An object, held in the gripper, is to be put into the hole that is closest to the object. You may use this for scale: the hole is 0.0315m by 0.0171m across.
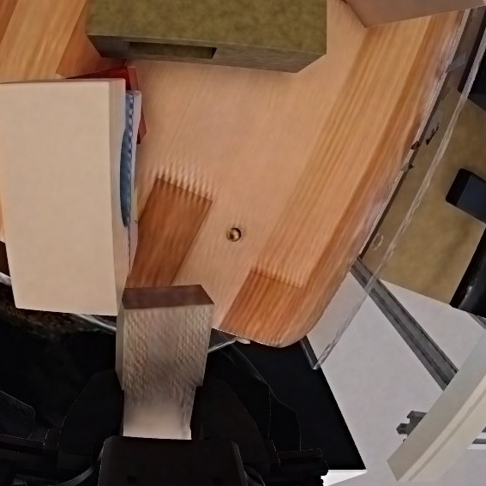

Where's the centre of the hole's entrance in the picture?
[170, 50]
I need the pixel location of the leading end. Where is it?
[165, 296]
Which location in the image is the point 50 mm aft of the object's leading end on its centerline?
[156, 405]
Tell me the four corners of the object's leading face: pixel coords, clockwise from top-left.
[117, 287], [200, 283], [215, 304], [124, 310]
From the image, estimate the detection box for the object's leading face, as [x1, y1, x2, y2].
[117, 283, 215, 310]
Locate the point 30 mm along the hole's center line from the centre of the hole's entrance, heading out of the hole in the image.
[163, 135]
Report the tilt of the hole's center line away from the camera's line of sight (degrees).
75.6°
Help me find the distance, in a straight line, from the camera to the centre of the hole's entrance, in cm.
14.9 cm
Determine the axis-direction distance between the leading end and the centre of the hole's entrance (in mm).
82.0 mm
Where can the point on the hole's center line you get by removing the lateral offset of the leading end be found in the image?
[154, 281]
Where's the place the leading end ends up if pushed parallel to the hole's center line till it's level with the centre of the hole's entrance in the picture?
[183, 39]
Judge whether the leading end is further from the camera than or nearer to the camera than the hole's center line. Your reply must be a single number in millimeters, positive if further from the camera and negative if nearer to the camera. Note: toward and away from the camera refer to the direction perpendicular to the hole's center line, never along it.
-14.9
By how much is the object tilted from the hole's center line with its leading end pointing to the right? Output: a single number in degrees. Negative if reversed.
1.2
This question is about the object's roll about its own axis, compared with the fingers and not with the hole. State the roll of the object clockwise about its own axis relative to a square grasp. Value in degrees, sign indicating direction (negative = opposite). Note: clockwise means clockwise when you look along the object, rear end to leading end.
14.0
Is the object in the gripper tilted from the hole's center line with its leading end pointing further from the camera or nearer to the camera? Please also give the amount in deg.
Nearer, 10.8°
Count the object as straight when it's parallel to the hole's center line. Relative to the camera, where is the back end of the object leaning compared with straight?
Away from the camera
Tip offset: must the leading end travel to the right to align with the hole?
No
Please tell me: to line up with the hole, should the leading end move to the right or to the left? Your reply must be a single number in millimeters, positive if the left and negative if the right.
4.1
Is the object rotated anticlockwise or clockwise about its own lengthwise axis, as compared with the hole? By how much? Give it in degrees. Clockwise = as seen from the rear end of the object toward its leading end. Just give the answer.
Clockwise, 16.2°
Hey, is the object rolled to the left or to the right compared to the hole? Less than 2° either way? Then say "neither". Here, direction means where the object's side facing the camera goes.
Right
